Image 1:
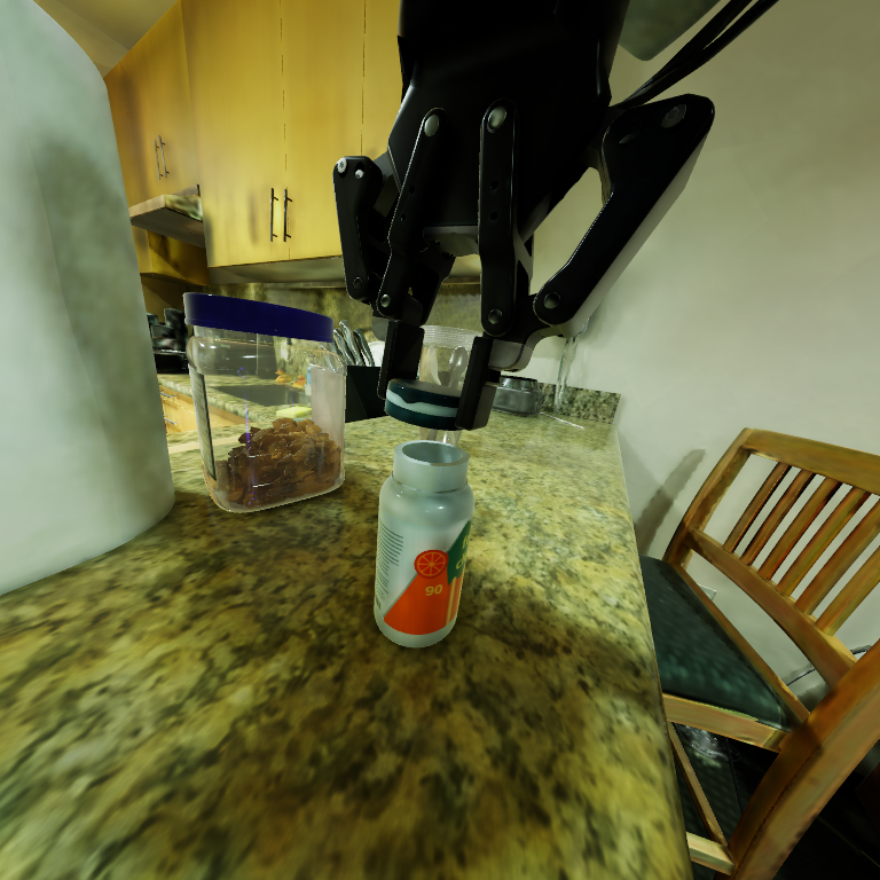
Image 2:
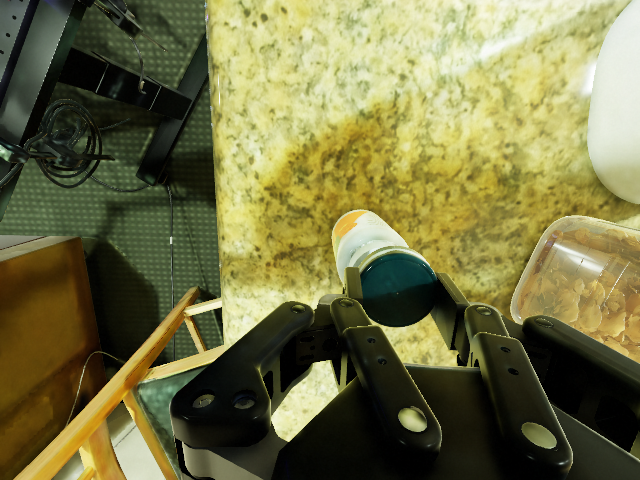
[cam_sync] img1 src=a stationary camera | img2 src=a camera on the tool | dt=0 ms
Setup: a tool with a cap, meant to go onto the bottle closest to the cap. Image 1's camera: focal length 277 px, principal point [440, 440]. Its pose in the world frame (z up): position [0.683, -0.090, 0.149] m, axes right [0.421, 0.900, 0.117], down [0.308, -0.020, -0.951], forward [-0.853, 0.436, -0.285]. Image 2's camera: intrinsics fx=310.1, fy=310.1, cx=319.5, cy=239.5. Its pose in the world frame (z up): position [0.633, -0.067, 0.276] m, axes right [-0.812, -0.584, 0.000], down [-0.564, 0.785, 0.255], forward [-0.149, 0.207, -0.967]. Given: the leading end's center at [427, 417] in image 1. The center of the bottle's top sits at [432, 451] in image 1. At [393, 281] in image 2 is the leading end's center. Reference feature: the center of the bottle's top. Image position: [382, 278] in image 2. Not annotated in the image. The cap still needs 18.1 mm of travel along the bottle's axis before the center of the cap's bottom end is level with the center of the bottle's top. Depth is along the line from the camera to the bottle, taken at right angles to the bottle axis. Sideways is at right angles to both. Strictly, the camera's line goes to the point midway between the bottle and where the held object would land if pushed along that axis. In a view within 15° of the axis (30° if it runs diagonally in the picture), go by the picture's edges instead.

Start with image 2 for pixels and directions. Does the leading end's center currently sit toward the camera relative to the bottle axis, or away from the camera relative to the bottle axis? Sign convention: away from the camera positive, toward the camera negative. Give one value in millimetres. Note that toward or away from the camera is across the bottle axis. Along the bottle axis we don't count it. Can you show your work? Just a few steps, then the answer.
Image 2: leading end at [393, 281], bottle at [382, 278]
Image 1: leading end at [427, 417], bottle at [432, 451]
Let g be the gap along the axis, d the offset away from image 2's camera, and s the offset to the right in image 2
s ≈ 4.5 mm
In image 2 it looks 4.0 mm out along the axis: 0.41 g + 0.91 d - 0.03 s = 4.0
In image 1 it looks 15.9 mm out along the axis: 0.94 g + 0.33 d - 0.01 s = 15.9
Solving: g = 18.3 mm, d = -3.7 mm
So: -3.7

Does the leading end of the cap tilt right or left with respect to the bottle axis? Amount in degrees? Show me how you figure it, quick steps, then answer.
Leading end at [393, 281]
10 mm back along its center line: [396, 289]
If it were straight, that would be at [397, 288]
The difference has a component of 1.7 px left
At about 2.0 px/mm, that's 1.7 / 2.0 = 0.8 mm
Its rear end leans asin(0.8 / 10) = 5° that way, so its leading end points right
So: Right, 5 degrees

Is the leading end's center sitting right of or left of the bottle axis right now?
Right
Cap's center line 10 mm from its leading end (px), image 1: [431, 396]
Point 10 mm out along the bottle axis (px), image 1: [434, 432]
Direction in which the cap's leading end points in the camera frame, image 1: [-0.20, 0.94, 0.29]
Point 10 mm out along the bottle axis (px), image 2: [385, 284]
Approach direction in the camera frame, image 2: [0.00, -0.26, 0.97]
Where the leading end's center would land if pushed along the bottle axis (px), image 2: [386, 269]
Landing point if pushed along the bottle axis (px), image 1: [423, 452]

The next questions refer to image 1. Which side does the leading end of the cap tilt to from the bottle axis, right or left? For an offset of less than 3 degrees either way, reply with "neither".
Left

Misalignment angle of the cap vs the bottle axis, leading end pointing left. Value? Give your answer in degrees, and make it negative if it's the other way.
5
